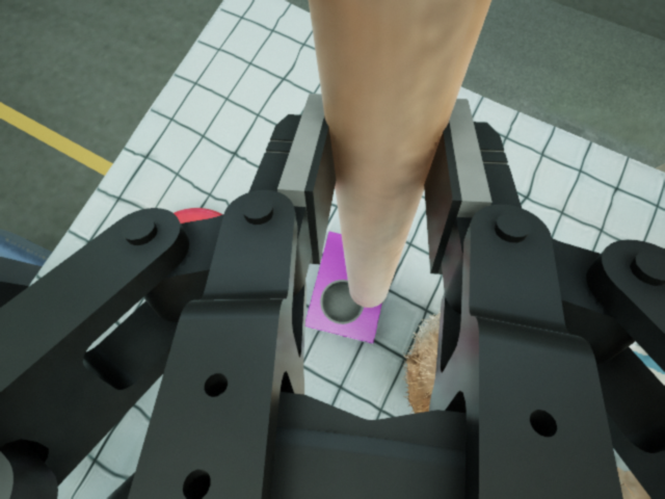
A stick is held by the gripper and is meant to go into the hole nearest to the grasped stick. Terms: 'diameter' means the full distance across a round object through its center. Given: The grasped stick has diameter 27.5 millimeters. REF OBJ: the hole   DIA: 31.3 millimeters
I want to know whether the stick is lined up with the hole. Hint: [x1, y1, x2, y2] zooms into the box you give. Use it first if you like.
[300, 180, 460, 340]
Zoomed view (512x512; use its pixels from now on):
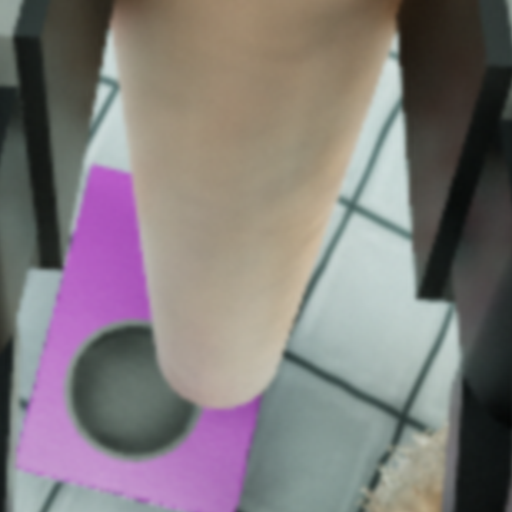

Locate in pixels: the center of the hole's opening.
[134, 389]

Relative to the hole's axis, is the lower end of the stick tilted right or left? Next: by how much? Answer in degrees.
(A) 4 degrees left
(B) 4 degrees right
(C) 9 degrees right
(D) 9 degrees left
B

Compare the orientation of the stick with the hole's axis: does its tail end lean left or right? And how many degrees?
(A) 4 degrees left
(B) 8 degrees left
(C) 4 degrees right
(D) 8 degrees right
A

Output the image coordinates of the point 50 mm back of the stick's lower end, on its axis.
[223, 292]

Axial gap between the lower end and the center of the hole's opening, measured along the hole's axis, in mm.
Unclear when looking along the axis: about 17 to 47 mm. A look from the side would help.

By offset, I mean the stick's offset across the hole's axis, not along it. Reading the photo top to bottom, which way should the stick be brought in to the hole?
Toward the bottom

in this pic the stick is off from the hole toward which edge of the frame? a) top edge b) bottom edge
a

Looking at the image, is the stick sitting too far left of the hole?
No

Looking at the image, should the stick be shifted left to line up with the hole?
Yes

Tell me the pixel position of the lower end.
[218, 348]

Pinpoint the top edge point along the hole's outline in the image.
[134, 325]

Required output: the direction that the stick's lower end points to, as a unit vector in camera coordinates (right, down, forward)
[0.07, 0.31, 0.95]

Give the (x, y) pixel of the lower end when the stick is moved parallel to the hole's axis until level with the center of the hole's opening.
[208, 361]

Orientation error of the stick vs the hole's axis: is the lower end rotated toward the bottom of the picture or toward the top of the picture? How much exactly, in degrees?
Down, 5 degrees
